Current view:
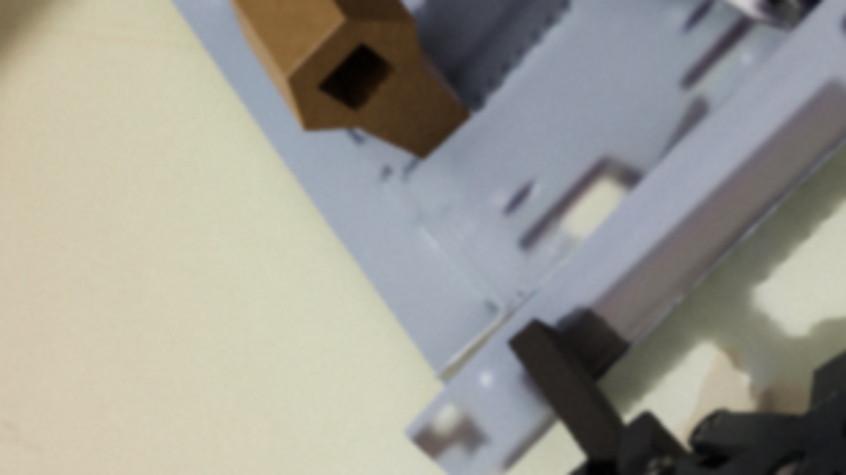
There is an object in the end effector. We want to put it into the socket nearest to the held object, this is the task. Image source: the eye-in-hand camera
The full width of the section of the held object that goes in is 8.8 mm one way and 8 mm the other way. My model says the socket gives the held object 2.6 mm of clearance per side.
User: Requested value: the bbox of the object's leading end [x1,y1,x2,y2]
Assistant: [505, 316, 554, 350]
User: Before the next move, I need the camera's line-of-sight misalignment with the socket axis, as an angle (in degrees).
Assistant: 52
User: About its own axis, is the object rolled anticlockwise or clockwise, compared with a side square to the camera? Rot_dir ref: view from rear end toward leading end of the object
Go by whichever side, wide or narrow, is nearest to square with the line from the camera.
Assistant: Anticlockwise
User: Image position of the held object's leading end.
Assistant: [530, 334]
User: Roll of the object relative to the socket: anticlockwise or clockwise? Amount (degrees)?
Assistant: 0°
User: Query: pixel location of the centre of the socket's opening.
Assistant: [359, 78]
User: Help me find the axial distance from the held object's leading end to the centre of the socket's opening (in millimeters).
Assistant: 66
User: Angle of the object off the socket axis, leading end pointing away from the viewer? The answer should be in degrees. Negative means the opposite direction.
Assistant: 8
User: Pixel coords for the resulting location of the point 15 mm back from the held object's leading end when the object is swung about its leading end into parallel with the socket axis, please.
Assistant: [571, 395]
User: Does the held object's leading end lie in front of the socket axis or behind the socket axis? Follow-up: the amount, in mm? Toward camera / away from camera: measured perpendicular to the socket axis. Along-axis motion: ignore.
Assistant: 4 mm behind
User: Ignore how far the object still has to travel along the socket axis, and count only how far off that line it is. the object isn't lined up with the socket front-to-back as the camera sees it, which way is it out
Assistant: back, away from the camera
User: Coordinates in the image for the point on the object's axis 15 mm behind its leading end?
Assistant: [570, 392]
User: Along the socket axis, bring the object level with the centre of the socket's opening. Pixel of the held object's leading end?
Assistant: [366, 88]
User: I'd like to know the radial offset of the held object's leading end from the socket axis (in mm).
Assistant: 4
